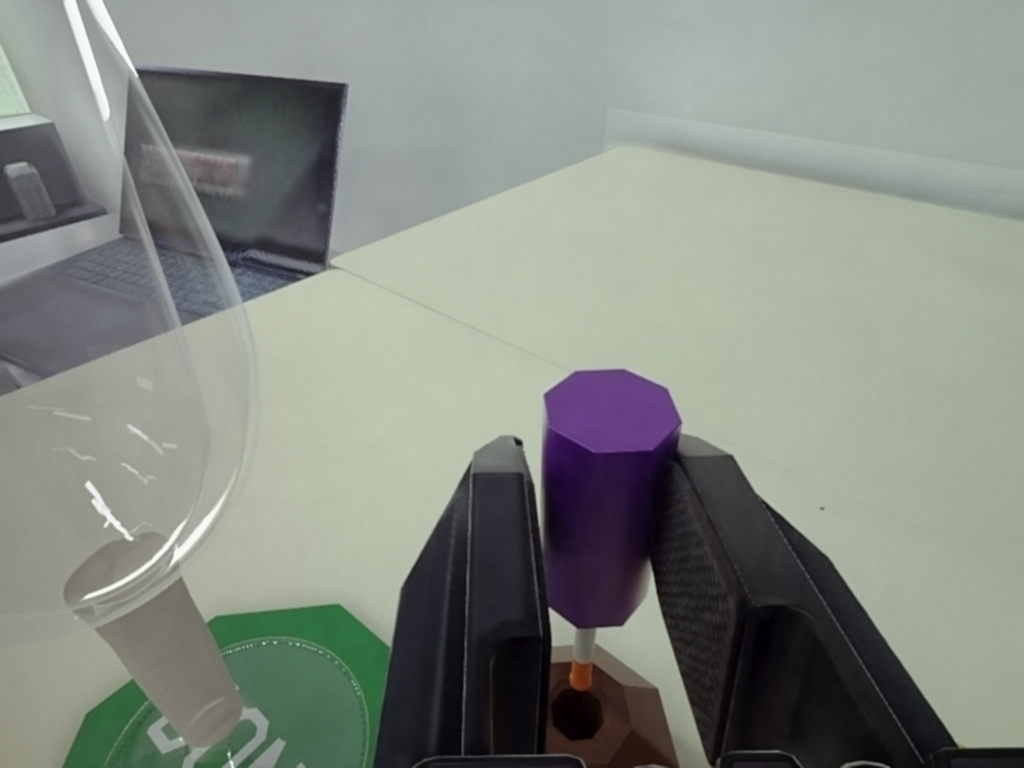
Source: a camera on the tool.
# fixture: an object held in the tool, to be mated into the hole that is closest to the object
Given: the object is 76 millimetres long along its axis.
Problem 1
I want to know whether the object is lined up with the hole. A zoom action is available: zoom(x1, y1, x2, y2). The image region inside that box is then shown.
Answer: zoom(490, 558, 700, 768)
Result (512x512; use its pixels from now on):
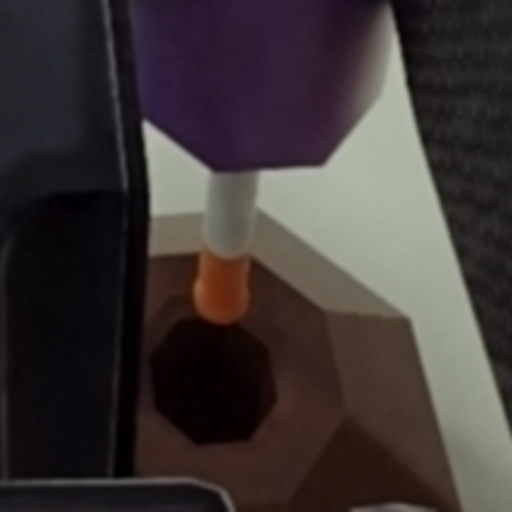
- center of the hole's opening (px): [213, 370]
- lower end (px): [219, 308]
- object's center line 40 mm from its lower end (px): [250, 24]
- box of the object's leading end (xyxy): [194, 283, 244, 332]
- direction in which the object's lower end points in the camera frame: [0.01, 0.80, 0.60]
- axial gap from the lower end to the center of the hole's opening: 7 mm
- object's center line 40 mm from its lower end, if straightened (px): [251, 17]
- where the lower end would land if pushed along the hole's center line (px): [214, 348]
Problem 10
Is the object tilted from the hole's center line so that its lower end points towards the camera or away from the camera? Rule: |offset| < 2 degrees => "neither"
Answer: neither
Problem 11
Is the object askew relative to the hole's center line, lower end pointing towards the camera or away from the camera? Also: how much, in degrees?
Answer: away, 1 degree
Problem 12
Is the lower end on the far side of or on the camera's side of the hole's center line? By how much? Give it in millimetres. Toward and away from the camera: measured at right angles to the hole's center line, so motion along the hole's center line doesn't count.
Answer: far side, 2 mm
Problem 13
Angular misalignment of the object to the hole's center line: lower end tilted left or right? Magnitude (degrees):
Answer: 0 degrees
